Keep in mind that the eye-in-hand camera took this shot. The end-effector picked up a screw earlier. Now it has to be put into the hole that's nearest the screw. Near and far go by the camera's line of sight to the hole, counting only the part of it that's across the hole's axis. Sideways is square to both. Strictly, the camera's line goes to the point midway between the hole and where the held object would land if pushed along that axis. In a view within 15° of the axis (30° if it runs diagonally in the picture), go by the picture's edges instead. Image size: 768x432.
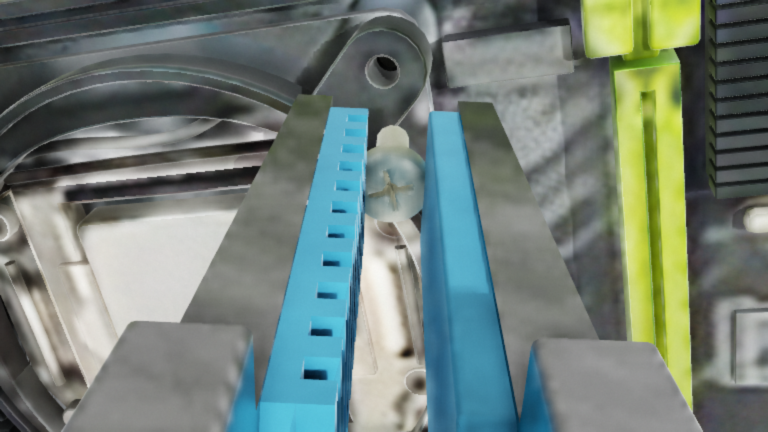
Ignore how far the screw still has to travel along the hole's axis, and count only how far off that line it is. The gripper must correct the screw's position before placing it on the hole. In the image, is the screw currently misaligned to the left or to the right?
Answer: To the right
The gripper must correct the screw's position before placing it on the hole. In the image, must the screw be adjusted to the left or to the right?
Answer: To the left
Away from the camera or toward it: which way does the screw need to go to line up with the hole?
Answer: toward
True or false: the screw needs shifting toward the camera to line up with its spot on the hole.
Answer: True
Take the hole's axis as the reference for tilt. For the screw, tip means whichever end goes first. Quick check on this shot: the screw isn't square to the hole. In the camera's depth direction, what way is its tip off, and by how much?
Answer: Away from the camera, 4°
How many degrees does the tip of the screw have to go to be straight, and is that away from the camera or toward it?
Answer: 4°, toward the camera
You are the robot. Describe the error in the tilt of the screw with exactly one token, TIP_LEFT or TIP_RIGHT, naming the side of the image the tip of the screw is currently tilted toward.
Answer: TIP_LEFT
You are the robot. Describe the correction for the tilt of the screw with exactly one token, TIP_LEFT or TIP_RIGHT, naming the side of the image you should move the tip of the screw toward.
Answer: TIP_RIGHT
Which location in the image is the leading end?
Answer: (392, 139)
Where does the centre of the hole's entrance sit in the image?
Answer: (382, 71)
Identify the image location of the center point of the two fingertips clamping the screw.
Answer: (391, 176)
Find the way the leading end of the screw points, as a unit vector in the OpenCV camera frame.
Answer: [0.02, -0.44, 0.90]
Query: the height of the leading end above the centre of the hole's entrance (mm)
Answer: 12
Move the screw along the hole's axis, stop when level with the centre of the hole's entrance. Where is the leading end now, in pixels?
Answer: (406, 106)
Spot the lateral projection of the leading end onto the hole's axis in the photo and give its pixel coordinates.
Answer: (366, 101)
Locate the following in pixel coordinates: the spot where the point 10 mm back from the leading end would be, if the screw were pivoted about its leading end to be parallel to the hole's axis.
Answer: (379, 172)
